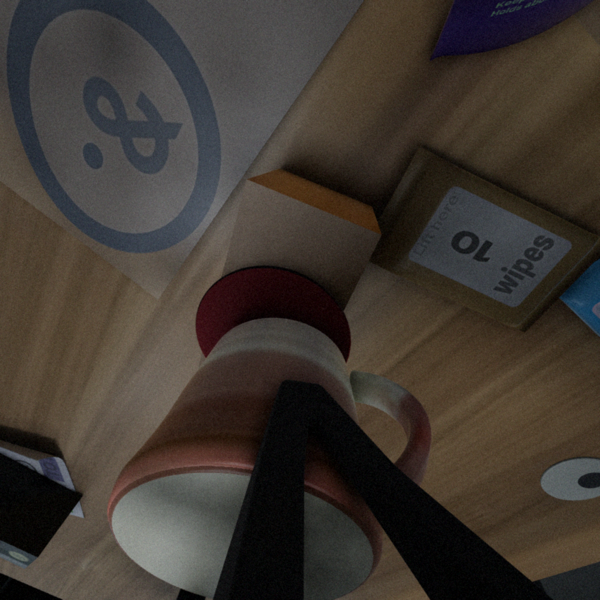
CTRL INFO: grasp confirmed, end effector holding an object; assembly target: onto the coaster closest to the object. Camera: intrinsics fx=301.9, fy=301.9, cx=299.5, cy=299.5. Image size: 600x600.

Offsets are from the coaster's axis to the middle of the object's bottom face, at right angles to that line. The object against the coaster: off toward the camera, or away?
away
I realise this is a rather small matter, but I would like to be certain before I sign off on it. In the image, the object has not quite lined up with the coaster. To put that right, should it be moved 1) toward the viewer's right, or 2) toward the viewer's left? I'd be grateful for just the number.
2
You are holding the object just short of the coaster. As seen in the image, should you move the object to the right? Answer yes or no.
No
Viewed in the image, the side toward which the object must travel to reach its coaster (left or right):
Left
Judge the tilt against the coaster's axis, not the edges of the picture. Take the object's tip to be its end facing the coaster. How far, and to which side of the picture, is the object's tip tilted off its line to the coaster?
3.0° to the left
